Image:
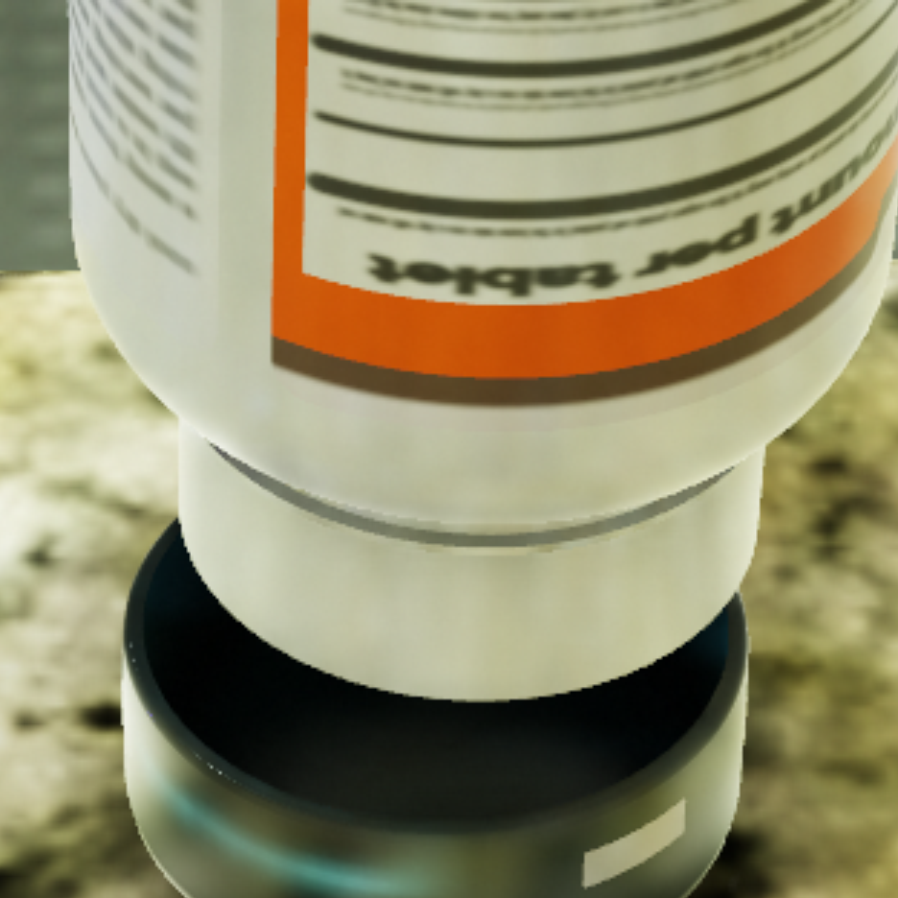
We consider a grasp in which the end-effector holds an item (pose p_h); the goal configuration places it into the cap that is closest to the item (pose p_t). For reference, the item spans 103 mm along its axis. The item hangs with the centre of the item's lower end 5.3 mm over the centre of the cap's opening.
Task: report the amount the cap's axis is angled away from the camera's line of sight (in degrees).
49°
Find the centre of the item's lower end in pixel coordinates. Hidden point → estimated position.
(468, 504)
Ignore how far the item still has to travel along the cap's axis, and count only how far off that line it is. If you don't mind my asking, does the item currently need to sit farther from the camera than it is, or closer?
closer
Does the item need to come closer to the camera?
Yes.
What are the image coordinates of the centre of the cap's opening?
(436, 623)
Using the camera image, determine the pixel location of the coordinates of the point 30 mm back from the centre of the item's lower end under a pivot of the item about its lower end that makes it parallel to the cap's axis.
(478, 123)
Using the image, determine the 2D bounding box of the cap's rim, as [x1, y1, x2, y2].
[142, 437, 726, 821]
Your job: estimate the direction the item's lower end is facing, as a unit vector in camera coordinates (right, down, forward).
[-0.03, 0.74, 0.68]
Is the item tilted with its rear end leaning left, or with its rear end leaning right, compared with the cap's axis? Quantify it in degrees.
right, 1°
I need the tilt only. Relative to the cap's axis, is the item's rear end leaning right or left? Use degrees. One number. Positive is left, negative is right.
-1
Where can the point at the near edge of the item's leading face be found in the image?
(464, 700)
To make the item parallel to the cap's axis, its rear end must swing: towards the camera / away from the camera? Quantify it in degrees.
away, 1°
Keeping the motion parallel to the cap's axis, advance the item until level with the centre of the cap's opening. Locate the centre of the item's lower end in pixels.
(466, 568)
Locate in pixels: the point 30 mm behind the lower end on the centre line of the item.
(486, 128)
